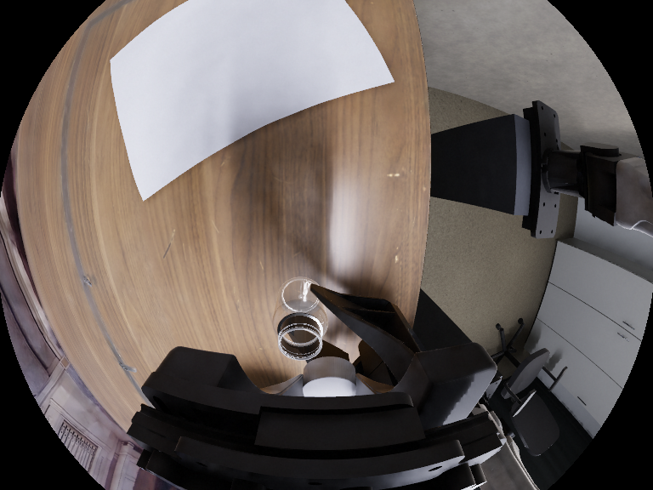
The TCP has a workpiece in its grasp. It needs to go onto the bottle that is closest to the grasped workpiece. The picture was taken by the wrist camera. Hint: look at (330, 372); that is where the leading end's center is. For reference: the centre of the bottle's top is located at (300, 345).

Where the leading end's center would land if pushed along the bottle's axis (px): (328, 357)
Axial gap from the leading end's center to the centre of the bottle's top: 15.8 mm
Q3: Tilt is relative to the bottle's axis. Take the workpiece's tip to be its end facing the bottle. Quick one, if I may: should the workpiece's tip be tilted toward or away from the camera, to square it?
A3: Away
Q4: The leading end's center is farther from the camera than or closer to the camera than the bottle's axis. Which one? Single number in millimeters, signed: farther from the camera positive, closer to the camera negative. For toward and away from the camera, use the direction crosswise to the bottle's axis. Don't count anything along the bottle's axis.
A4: 14.7
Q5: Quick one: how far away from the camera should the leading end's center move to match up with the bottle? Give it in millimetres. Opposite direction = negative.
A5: -14.7
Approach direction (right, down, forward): [-0.09, -0.28, 0.96]
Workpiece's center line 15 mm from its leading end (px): (330, 389)
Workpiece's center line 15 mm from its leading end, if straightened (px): (332, 388)
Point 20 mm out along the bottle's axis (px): (300, 364)
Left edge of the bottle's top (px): (277, 346)
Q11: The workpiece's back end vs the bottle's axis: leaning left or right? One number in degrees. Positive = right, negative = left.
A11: -5
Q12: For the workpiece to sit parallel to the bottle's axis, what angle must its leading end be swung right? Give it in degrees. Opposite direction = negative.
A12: -5
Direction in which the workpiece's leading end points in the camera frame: [-0.01, -0.36, 0.93]
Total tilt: 7°
